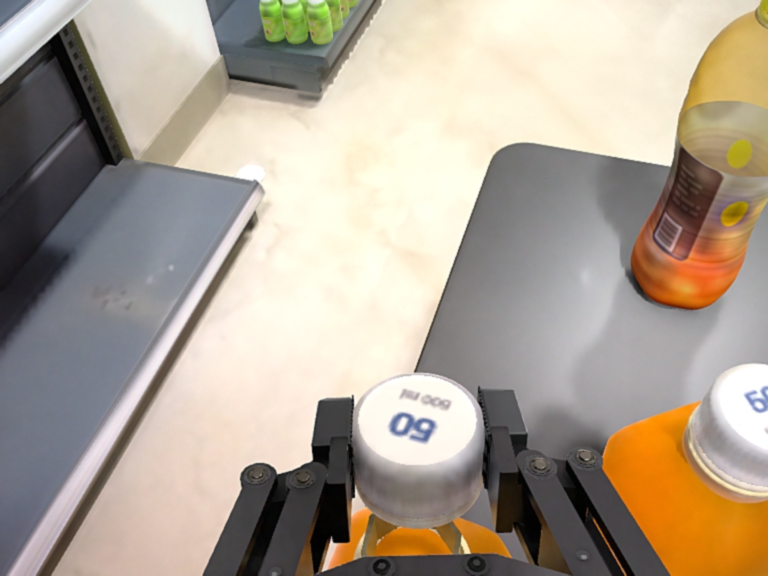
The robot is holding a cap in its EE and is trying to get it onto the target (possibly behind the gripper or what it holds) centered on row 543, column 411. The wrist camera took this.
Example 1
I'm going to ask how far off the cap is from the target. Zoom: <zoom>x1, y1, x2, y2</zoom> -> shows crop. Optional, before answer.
<zoom>250, 306, 520, 576</zoom>
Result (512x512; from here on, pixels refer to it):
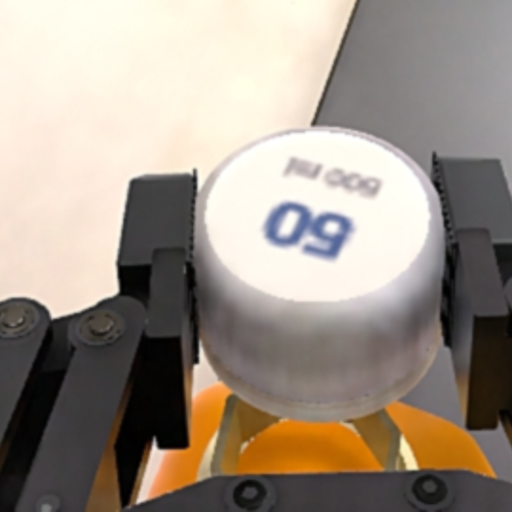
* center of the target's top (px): (305, 450)
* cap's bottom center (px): (319, 316)
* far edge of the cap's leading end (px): (315, 222)
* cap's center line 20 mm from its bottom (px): (317, 214)
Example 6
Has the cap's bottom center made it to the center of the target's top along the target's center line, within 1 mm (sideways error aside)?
no
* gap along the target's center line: 16 mm
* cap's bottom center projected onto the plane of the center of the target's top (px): (320, 363)
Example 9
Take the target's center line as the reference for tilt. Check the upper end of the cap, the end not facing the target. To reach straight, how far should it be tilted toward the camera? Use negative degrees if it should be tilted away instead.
13°
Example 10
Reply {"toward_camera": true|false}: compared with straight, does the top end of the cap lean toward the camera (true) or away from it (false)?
{"toward_camera": false}
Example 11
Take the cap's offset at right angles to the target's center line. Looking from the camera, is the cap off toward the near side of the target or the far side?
Far side
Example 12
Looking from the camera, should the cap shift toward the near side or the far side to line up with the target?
Near side
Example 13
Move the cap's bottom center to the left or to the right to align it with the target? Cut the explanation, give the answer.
left
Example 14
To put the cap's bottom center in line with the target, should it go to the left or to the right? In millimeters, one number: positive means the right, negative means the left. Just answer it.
-2
